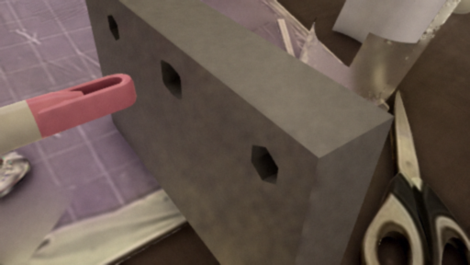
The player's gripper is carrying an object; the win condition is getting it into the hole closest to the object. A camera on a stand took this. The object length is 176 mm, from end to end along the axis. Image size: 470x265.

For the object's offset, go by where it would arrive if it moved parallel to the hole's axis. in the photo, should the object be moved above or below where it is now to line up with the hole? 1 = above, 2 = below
2
